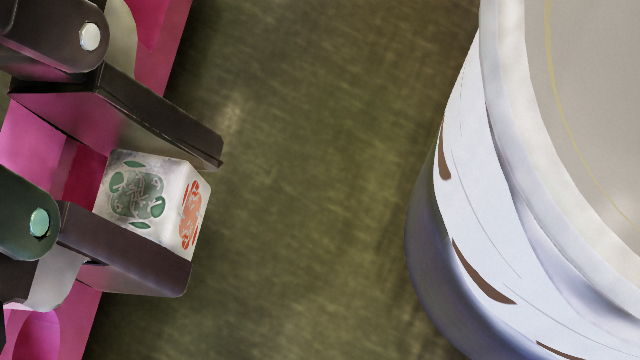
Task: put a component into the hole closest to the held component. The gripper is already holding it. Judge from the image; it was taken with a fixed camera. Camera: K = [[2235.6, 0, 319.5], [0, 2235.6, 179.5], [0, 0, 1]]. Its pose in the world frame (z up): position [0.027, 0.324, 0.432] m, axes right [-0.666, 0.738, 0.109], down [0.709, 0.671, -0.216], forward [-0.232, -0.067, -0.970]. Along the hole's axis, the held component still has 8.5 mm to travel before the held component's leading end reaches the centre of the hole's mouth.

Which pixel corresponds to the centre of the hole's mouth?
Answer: (93, 170)
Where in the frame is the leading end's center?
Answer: (110, 200)
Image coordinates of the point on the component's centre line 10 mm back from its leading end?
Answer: (162, 210)
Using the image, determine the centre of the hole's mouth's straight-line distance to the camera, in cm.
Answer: 41.4 cm
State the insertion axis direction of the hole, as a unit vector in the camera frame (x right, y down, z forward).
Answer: [-0.92, -0.17, 0.36]
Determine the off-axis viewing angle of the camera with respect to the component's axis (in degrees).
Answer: 69
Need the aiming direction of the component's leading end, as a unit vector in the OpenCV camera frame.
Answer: [-0.94, -0.18, 0.28]
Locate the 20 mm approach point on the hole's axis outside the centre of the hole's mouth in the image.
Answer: (190, 188)
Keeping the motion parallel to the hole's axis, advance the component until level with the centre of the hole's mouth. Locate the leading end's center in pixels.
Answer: (69, 192)
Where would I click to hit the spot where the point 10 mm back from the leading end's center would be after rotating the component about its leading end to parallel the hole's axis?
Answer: (160, 210)
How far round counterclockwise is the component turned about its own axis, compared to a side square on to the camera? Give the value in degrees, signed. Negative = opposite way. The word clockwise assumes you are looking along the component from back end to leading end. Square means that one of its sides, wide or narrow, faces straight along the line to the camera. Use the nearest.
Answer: -13
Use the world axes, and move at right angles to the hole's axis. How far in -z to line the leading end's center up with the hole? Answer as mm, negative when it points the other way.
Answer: 6
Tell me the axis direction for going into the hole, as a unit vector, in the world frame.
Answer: [0.40, -0.82, -0.42]
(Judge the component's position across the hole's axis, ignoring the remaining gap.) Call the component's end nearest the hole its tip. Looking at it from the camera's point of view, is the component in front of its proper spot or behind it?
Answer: front
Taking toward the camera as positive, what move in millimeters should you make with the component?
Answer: -8 mm
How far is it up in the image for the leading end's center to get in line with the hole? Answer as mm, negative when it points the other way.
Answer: 5
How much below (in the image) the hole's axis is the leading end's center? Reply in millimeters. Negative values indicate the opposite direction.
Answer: 5
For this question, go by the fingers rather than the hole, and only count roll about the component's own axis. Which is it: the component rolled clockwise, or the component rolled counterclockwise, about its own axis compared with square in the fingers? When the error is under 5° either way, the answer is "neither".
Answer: neither
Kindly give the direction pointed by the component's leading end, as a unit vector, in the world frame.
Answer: [0.43, -0.84, -0.33]
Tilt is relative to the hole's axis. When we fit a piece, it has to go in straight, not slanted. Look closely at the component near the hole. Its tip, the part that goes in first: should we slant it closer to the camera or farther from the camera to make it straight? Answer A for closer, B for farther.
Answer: B
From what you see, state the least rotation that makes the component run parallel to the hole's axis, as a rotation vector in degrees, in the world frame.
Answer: [4, 3, -1]
